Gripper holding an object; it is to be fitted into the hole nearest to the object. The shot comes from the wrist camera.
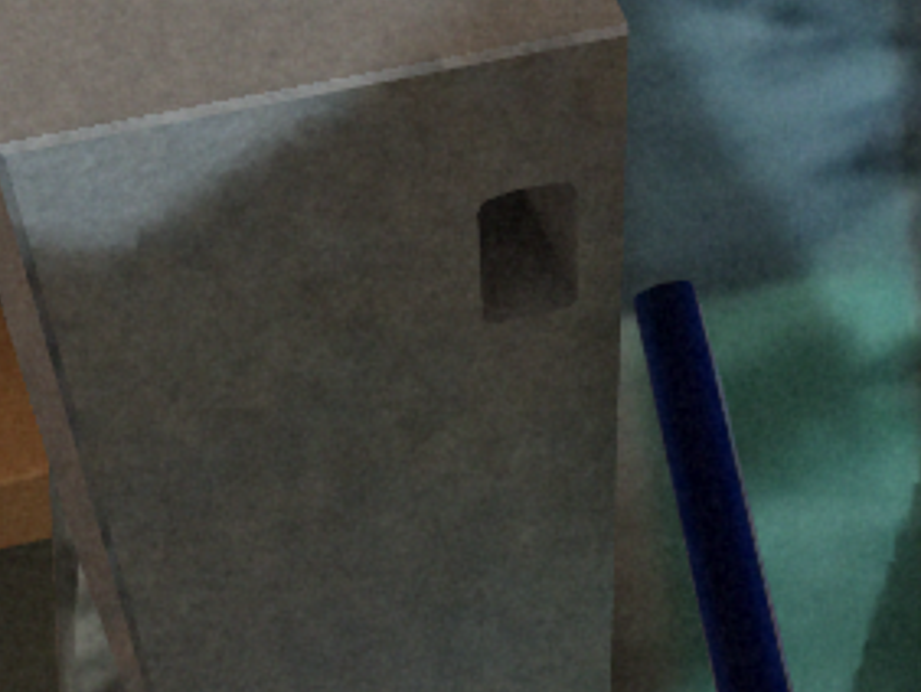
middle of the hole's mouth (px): [528, 253]
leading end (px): [675, 332]
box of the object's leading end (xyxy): [629, 273, 719, 389]
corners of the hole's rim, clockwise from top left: [476, 197], [577, 176], [576, 305], [483, 327]
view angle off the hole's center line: 47.2°
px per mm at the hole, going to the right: 14.3
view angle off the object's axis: 39.2°
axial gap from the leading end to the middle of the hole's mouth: 6.1 mm
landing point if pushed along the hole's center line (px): [645, 270]
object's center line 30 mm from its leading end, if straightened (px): [834, 662]
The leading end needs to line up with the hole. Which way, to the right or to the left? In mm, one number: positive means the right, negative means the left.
-7.0
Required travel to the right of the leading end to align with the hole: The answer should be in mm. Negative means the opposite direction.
-7.0
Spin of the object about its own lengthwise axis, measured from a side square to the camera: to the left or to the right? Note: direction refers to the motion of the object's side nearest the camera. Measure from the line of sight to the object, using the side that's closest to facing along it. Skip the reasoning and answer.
left
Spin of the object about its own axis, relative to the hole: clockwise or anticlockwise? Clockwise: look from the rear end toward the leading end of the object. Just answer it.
anticlockwise
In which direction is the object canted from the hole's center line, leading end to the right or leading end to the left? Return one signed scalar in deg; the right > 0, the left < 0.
9.2
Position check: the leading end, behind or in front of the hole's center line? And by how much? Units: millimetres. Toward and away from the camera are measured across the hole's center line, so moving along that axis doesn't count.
behind, 6.6 mm
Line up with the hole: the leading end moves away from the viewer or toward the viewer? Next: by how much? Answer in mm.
toward, 6.6 mm
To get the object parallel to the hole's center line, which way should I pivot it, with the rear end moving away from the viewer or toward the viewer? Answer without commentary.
away
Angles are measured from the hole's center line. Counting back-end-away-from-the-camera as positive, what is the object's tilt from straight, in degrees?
-11.5 degrees
